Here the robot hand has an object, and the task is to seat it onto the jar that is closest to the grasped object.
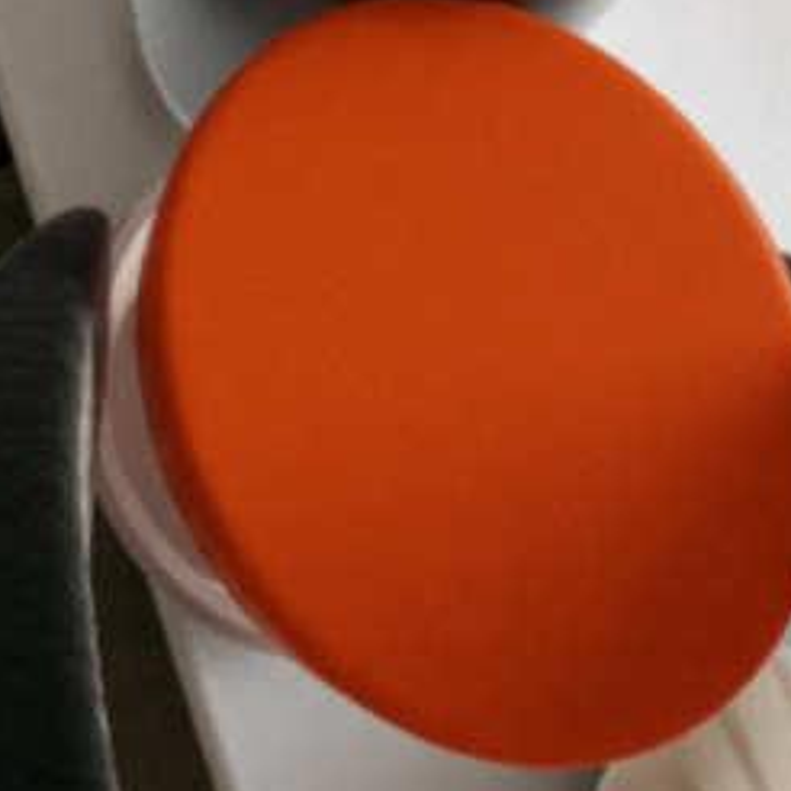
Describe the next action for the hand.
Swing the object's rear end 3° left, pivoting on its leading end. Shift the object 8 mm left. Then guide it straight on.
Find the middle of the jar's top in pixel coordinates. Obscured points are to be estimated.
(300, 366)
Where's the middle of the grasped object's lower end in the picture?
(429, 343)
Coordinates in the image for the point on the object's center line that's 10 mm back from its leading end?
(457, 330)
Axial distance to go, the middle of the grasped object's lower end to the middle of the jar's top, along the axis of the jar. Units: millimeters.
Can't tell exactly from nearly end-on: about 28 to 47 mm. A look from the side would help.
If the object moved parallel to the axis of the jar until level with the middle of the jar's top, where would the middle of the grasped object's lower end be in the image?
(371, 378)
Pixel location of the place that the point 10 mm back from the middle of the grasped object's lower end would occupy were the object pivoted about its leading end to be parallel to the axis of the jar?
(451, 330)
